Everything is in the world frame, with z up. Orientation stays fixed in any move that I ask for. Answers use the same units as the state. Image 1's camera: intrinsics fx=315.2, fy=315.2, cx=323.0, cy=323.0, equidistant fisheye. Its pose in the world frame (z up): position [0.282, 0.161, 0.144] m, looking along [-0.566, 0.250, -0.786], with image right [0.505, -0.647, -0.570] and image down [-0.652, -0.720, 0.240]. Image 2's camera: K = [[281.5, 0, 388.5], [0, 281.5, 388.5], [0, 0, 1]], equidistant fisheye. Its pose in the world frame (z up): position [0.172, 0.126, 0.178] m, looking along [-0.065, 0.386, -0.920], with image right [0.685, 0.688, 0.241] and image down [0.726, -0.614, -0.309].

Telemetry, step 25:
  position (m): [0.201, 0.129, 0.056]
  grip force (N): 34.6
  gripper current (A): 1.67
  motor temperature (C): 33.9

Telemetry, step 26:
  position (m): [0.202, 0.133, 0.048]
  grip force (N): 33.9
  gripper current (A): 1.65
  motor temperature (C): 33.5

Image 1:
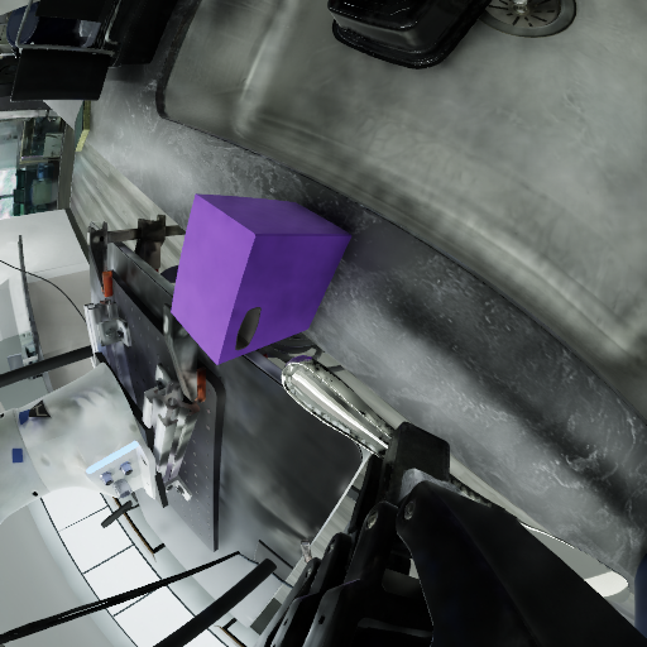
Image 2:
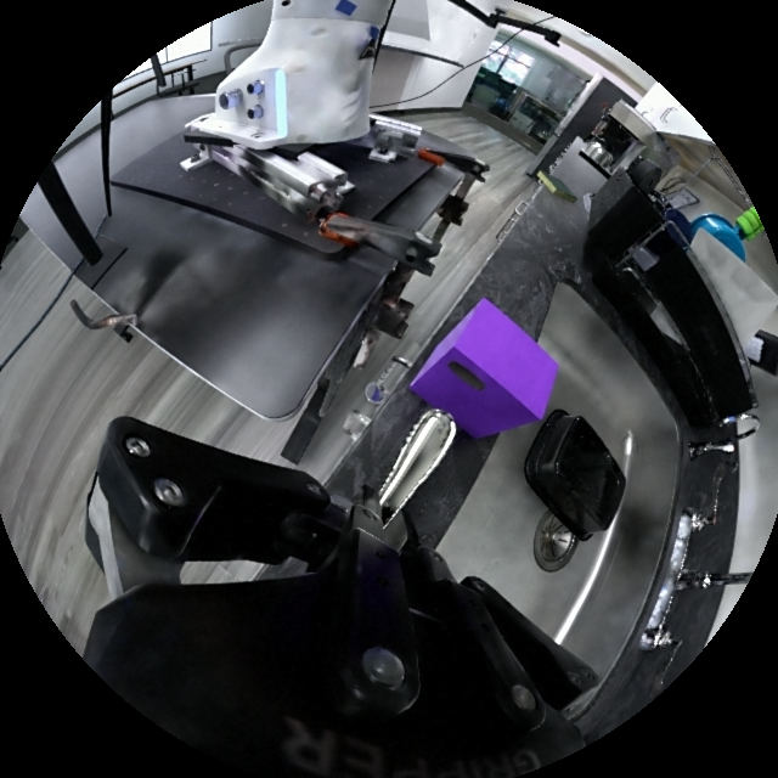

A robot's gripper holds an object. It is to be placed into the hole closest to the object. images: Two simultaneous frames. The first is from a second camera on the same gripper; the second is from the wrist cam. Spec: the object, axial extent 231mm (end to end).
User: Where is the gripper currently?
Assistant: [0.202, 0.133, 0.048]
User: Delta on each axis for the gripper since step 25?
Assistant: [0.001, 0.004, -0.008]
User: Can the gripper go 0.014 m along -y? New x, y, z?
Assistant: [0.202, 0.119, 0.048]
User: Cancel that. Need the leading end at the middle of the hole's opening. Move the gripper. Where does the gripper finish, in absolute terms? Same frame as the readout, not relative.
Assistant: [0.197, 0.158, 0.048]
